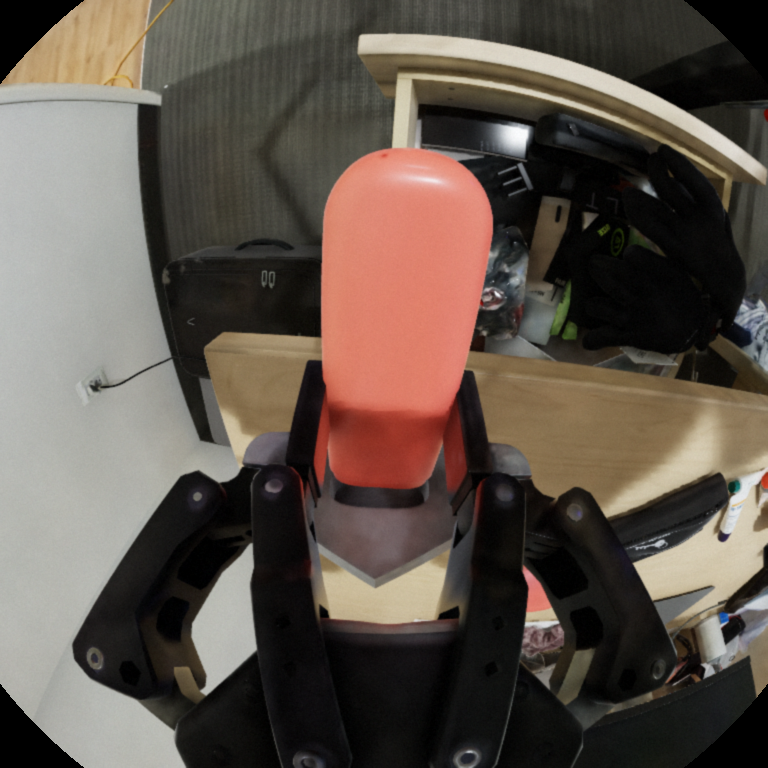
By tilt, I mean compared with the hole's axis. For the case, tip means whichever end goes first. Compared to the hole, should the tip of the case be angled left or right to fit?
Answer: Right.
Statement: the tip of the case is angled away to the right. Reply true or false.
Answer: false
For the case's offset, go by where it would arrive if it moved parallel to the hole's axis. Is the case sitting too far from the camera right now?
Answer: Yes
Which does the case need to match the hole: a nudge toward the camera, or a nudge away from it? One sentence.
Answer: It needs a nudge toward the camera.
